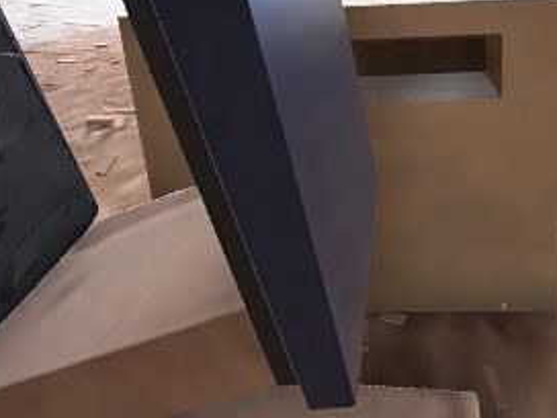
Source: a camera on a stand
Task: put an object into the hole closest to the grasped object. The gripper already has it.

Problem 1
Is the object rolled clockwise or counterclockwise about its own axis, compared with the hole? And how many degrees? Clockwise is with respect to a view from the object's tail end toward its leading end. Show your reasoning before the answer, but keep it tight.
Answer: Across its leading end, its midline runs from (200, 180) to (228, 228)
Matched to the hole, that would run from (210, 179) to (219, 230)
So it's rolled about 20° counterclockwise
Final answer: 20° counterclockwise
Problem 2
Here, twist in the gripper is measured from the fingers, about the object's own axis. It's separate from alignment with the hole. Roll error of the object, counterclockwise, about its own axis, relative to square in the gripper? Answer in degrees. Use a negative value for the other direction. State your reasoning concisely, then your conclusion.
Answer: Across its leading end, its midline runs from (200, 180) to (228, 228)
Square in the fingers, that would run from (205, 179) to (224, 229)
So it's rolled about 10° counterclockwise
Final answer: +10
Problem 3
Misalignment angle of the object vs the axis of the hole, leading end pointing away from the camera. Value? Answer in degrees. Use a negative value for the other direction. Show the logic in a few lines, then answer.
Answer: If it were straight, the object would be seen about 40° from end-on
It's seen about 42° from end-on
Its tail end leans 42 - 40 = 2° farther from the camera, so its leading end points closer to the camera
Final answer: -2
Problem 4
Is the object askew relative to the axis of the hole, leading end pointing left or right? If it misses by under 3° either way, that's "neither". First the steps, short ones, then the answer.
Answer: Leading end at (214, 205)
20 mm back along its center line: (137, 350)
If it were straight, that would be at (130, 342)
The difference has a component of 8.3 px right
At about 11.13 px/mm, that's 8.3 / 11.13 = 0.7 mm
Its tail end leans asin(0.7 / 20) = 2° that way, so its leading end points left
Final answer: neither
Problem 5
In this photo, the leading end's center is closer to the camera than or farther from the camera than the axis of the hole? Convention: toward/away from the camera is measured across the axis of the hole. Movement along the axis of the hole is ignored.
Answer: Farther
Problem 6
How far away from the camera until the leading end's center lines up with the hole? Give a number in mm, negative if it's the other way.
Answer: -17.5
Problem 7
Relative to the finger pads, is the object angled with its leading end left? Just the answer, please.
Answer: Yes
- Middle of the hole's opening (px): (396, 70)
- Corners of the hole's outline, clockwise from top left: (290, 42), (502, 33), (502, 98), (296, 105)
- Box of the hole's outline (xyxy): [290, 33, 502, 105]
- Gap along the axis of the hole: 25.9 mm
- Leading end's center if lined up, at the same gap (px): (398, 138)
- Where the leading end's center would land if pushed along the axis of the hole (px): (267, 119)
